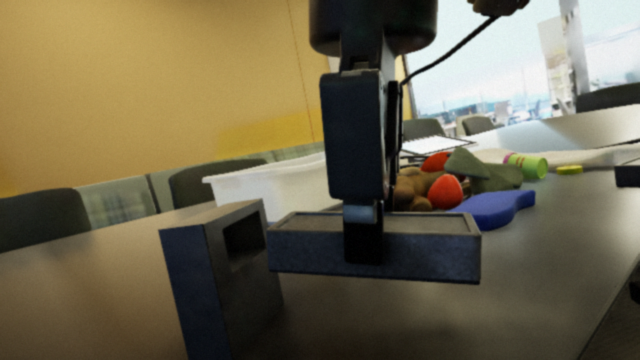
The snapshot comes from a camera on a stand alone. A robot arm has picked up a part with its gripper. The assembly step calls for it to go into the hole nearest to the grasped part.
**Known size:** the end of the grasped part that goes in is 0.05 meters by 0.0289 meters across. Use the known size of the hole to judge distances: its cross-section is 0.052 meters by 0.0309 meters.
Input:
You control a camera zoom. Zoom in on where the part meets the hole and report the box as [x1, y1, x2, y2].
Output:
[160, 10, 510, 360]
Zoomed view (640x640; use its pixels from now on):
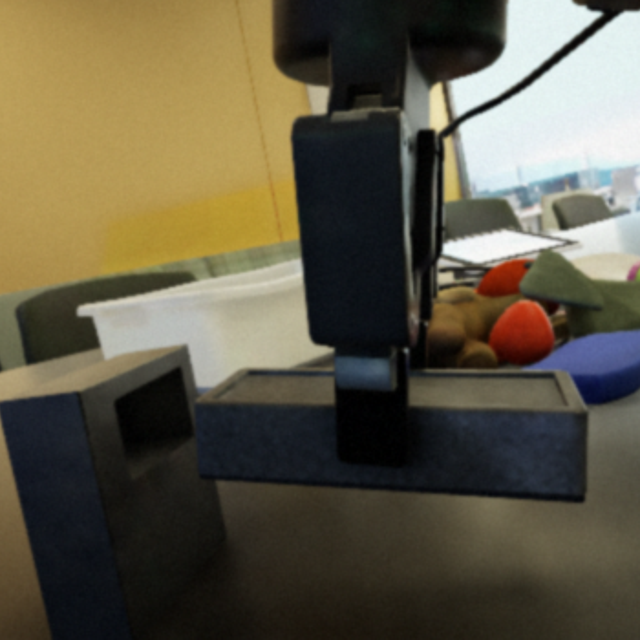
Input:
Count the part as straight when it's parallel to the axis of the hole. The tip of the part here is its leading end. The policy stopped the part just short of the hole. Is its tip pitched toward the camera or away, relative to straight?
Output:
Its tip is pitched toward the camera.
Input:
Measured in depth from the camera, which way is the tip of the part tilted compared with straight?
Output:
Toward the camera
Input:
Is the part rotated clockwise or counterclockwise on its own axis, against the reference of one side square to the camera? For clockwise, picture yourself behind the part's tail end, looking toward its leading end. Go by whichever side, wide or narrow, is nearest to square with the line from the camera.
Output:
Counterclockwise
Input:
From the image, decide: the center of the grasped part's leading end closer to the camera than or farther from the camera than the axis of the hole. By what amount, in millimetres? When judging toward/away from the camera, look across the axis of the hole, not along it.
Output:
Farther, 1 mm
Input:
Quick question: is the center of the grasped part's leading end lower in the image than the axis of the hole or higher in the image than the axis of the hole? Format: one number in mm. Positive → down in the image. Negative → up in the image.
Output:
3
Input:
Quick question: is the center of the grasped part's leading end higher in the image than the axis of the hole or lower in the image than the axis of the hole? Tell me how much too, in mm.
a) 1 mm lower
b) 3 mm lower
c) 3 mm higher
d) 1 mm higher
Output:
b
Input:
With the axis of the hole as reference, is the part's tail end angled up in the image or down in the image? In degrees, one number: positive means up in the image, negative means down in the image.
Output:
-7
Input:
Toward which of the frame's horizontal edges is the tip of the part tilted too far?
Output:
Toward the top edge
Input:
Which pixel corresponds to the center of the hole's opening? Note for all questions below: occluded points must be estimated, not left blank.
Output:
x=157, y=418
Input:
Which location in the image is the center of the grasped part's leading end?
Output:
x=219, y=419
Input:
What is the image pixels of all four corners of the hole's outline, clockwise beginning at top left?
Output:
x=112, y=398, x=180, y=365, x=195, y=435, x=130, y=482
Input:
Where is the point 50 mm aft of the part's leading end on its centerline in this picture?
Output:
x=349, y=423
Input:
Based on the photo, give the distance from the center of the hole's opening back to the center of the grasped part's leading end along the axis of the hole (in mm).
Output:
26 mm
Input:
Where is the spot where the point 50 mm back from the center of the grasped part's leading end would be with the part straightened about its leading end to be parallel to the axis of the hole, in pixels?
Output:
x=346, y=405
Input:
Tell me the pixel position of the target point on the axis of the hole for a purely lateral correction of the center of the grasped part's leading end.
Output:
x=217, y=412
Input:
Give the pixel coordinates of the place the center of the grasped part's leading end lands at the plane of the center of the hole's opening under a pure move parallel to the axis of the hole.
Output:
x=160, y=425
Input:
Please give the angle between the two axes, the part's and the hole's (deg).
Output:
8°
